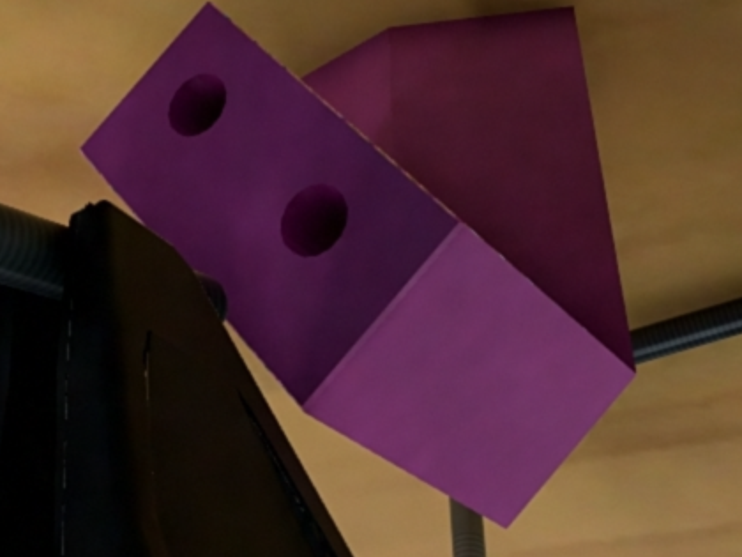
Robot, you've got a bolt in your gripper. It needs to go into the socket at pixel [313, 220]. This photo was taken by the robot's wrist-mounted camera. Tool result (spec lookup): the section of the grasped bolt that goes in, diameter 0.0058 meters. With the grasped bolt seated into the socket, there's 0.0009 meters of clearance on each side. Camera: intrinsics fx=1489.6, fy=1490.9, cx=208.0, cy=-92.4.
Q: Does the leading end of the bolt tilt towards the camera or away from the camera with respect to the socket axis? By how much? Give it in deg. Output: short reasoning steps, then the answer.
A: If it were straight, the bolt would be seen about 39° from end-on
It's seen about 36° from end-on
Its tail end leans 39 - 36 = 3° towards the camera, so its leading end points away from the camera
So: Away, 3 degrees

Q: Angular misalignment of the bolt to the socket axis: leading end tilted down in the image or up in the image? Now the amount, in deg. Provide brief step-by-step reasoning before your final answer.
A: Leading end at (205, 308)
20 mm back along its center line: (64, 263)
If it were straight, that would be at (72, 226)
The difference has a component of 34.1 px down in the image
At about 12.66 px/mm, that's 34.1 / 12.66 = 2.7 mm
Its tail end leans asin(2.7 / 20) = 8° that way, so its leading end points up in the image
So: Up, 8 degrees

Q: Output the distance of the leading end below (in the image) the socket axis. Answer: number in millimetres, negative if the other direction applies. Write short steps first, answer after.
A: Leading end at (205, 308), socket at (313, 220)
Gap along the axis ≈ 10.6 mm
Pushed straight in, it lands at (265, 345)
Its miss has a component of 130.7 px down in the image
Scale that way ≈ 10.51 px/mm
Offset = 130.7 / 10.51 = 12.4 mm
So: 12.4
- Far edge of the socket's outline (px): (287, 203)
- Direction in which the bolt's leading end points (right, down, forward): [0.57, 0.38, 0.73]
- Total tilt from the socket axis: 9 degrees
